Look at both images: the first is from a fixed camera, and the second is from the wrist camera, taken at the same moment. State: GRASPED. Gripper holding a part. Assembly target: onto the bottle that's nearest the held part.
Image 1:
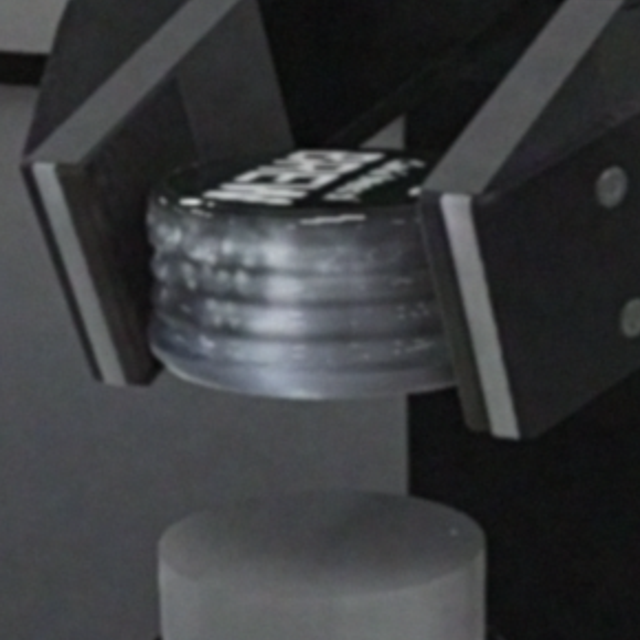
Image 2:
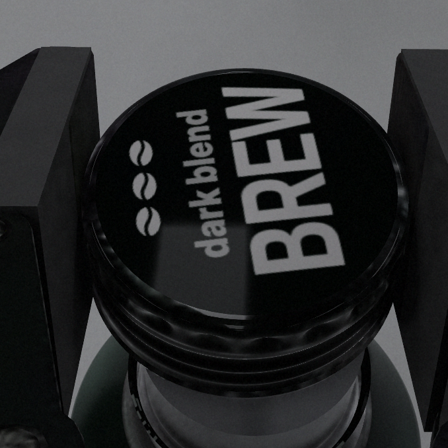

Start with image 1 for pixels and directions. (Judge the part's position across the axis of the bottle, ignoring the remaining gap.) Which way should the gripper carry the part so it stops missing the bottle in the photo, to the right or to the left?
It should carry it to the left.
